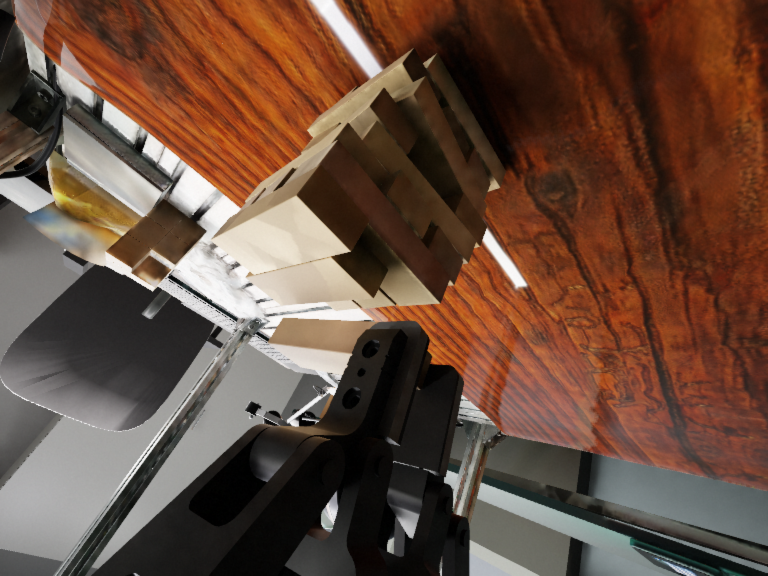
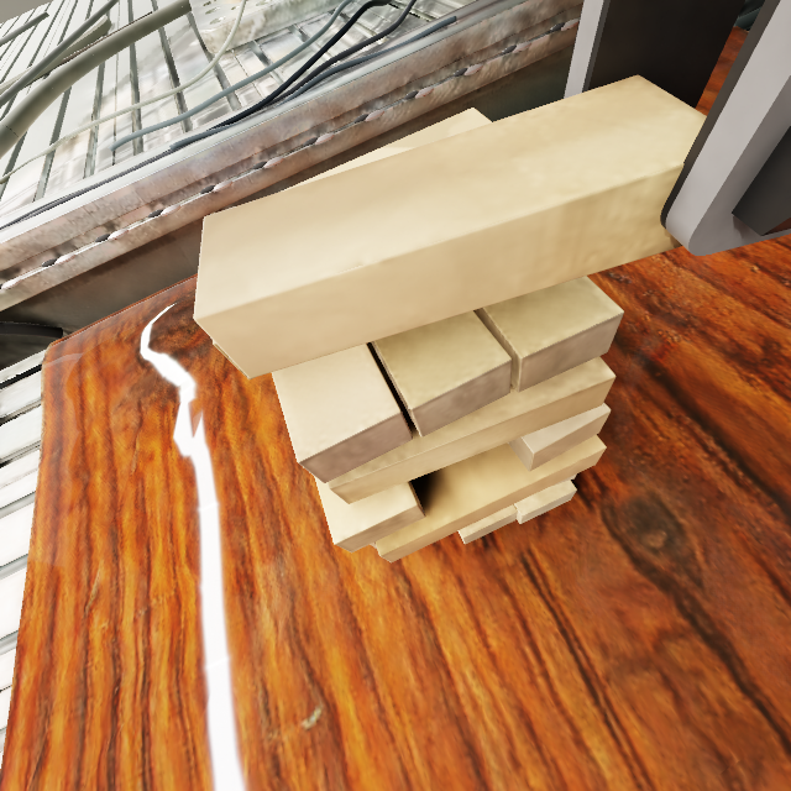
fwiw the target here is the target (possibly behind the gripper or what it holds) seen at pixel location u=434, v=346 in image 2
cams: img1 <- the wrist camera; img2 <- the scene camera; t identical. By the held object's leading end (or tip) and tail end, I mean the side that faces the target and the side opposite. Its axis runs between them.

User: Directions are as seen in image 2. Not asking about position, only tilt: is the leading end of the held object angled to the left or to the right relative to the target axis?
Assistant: Left
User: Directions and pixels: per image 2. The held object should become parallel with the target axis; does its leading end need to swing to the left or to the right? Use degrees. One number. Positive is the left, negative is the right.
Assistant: -1.8
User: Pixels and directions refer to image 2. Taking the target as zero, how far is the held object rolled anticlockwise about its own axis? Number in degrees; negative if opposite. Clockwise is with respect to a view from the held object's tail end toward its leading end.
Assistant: -4.6
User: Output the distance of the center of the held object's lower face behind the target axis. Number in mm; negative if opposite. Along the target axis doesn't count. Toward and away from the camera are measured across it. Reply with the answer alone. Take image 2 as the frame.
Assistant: -0.5
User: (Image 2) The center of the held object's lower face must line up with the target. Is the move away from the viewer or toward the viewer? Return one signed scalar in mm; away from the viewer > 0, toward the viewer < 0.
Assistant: +0.5
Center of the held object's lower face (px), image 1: [350, 334]
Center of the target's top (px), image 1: [362, 293]
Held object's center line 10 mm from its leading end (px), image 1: [340, 354]
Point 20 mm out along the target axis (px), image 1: [344, 327]
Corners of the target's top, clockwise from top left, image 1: [329, 278], [364, 274], [396, 308], [360, 308]
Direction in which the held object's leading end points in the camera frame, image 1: [0.37, -0.79, 0.49]
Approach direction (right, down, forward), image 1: [0.39, -0.79, 0.47]
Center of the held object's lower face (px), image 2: [444, 266]
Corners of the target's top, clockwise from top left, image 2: [369, 328], [464, 290], [512, 366], [400, 411]
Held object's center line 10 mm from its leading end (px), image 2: [439, 214]
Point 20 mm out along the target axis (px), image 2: [420, 280]
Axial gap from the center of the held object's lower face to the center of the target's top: 22.5 mm
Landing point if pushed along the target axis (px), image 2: [455, 343]
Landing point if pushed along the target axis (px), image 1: [370, 294]
